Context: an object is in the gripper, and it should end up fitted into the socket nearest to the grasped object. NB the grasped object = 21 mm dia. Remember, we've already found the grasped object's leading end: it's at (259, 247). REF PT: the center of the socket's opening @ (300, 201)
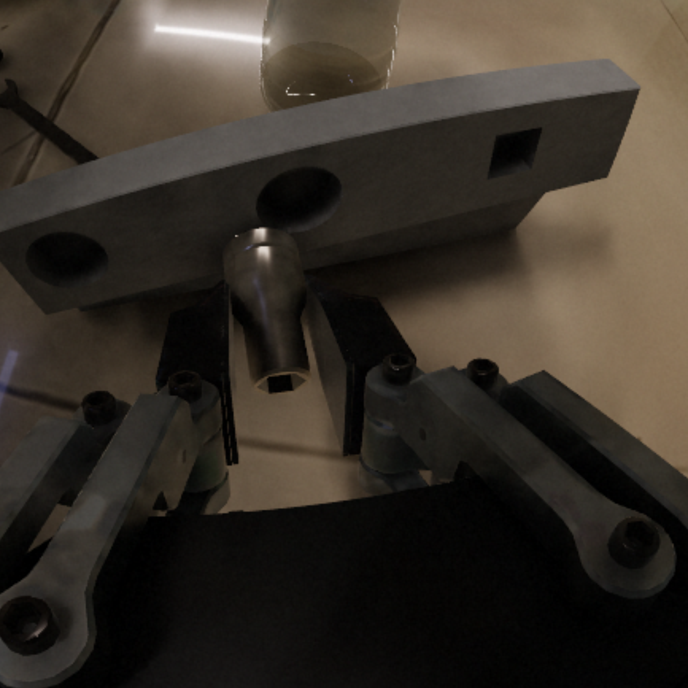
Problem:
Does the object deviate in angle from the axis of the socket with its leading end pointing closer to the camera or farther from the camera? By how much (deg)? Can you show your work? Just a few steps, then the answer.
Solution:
If it were straight, the object would be seen about 49° from end-on
It's seen about 51° from end-on
Its rear end leans 51 - 49 = 2° farther from the camera, so its leading end points closer to the camera
=> closer, 2 degrees
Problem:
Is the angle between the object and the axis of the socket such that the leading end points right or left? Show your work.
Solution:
Leading end at (259, 247)
30 mm back along its center line: (274, 340)
If it were straight, that would be at (281, 337)
The difference has a component of 7.1 px left
At about 4.01 px/mm, that's 7.1 / 4.01 = 1.8 mm
Its rear end leans asin(1.8 / 30) = 3° that way, so its leading end points right
=> right
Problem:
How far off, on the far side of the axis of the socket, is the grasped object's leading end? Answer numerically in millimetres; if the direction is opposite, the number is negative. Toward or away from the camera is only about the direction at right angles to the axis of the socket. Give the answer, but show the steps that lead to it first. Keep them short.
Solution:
Leading end at (259, 247), socket at (300, 201)
Gap along the axis ≈ 1.2 mm
Pushed straight in, it lands at (258, 244)
Its miss has a component of 29.6 px farther from the camera
Scale that way ≈ 2.46 px/mm
Offset = 29.6 / 2.46 = 12.0 mm
=> 12.0
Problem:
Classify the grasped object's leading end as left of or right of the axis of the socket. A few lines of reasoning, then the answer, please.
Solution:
Leading end at (259, 247), socket at (300, 201)
Gap along the axis ≈ 1.2 mm
Pushed straight in, it lands at (258, 244)
Its miss has a component of 52.2 px left
Scale that way ≈ 3.62 px/mm
Offset = 52.2 / 3.62 = 14.4 mm
=> left
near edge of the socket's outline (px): (292, 168)
